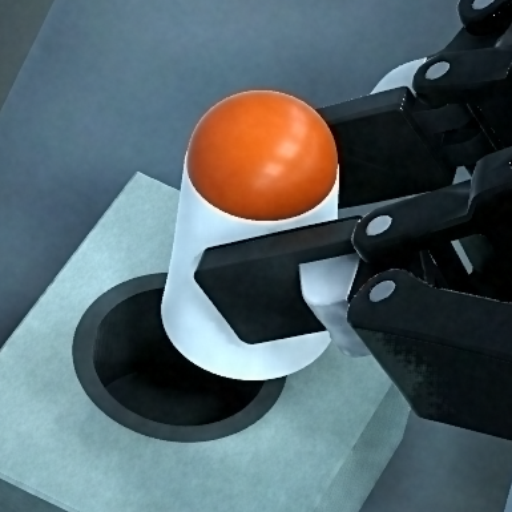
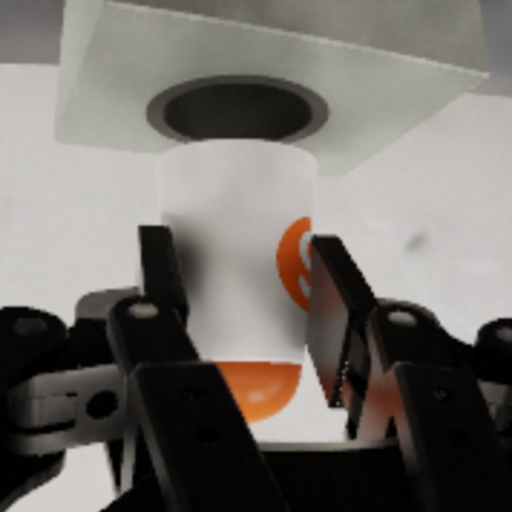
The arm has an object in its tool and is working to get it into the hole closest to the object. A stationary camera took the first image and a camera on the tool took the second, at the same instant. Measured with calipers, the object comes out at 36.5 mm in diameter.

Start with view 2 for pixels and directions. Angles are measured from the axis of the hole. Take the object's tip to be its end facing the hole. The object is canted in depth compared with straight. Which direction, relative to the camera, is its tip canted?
Toward the camera
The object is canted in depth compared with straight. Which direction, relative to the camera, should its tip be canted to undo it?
Away from the camera
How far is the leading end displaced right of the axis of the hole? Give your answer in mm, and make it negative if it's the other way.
-0.4
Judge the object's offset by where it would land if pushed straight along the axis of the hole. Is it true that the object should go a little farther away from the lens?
Yes
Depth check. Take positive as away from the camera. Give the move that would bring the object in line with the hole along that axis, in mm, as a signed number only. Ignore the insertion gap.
+12.6
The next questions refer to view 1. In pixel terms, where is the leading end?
[249, 311]
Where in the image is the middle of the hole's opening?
[180, 355]
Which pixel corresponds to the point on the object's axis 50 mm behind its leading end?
[263, 144]
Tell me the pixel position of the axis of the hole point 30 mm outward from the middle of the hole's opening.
[195, 264]
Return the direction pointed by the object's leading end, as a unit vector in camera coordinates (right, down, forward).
[-0.08, 0.66, 0.75]
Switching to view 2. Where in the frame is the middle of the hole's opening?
[237, 116]
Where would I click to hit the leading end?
[236, 164]
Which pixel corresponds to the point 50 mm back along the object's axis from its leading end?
[232, 390]
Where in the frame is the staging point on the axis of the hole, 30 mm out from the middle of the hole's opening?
[238, 233]
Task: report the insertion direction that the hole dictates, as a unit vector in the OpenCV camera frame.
[0.04, -0.95, 0.31]
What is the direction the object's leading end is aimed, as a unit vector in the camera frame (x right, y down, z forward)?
[0.04, -0.97, 0.25]
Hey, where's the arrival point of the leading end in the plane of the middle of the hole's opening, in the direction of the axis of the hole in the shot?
[235, 94]
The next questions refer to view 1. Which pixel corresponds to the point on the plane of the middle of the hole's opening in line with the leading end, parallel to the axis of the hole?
[239, 363]
